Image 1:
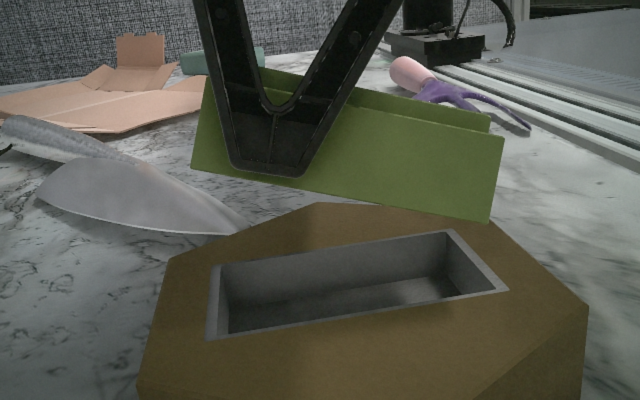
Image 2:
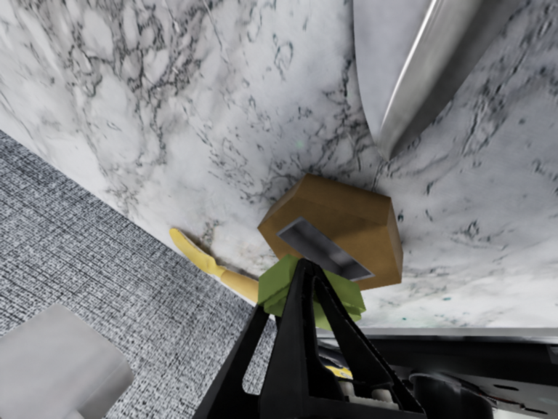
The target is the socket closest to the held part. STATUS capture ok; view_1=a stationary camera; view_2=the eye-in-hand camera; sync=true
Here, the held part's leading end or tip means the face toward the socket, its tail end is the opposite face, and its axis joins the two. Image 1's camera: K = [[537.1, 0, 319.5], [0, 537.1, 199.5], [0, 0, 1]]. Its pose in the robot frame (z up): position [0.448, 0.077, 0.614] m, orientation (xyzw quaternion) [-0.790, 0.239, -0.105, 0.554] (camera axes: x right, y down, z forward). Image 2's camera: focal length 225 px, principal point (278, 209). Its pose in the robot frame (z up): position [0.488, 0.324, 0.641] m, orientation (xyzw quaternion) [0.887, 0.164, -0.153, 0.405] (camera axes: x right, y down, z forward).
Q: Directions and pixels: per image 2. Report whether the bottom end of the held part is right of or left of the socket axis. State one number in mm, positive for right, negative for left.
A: -2
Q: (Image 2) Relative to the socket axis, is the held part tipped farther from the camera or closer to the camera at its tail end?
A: Closer
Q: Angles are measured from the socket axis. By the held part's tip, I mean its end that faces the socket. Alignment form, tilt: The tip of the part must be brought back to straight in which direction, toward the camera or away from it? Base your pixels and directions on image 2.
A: The tip must be brought back 6° toward the camera.
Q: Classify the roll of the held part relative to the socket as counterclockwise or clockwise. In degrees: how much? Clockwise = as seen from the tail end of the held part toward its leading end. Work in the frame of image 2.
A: Clockwise, 4°
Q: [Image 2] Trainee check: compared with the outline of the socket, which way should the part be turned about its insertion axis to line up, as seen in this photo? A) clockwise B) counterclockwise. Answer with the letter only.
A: B
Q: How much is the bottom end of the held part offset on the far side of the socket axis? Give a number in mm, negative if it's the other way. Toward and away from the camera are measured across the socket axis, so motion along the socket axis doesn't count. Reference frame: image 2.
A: +1
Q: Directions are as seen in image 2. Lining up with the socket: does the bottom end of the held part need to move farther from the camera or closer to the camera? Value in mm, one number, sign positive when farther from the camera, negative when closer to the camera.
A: -1
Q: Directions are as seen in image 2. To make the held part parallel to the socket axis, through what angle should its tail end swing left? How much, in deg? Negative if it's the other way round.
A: +25
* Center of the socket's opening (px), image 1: (346, 276)
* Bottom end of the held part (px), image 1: (334, 194)
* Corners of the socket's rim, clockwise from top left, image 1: (220, 266), (445, 231), (497, 289), (216, 336)
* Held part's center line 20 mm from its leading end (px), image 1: (350, 110)
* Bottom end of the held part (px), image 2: (310, 280)
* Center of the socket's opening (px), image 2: (323, 254)
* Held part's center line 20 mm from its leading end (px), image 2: (314, 309)
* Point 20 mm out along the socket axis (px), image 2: (314, 277)
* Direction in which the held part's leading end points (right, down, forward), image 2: [-0.03, -0.68, 0.74]
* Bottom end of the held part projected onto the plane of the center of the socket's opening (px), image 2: (319, 253)
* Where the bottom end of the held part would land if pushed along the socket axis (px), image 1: (342, 281)
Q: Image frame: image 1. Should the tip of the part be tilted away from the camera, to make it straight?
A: Yes
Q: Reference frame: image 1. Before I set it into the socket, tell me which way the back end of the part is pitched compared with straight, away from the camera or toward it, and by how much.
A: Away from the camera by 20°
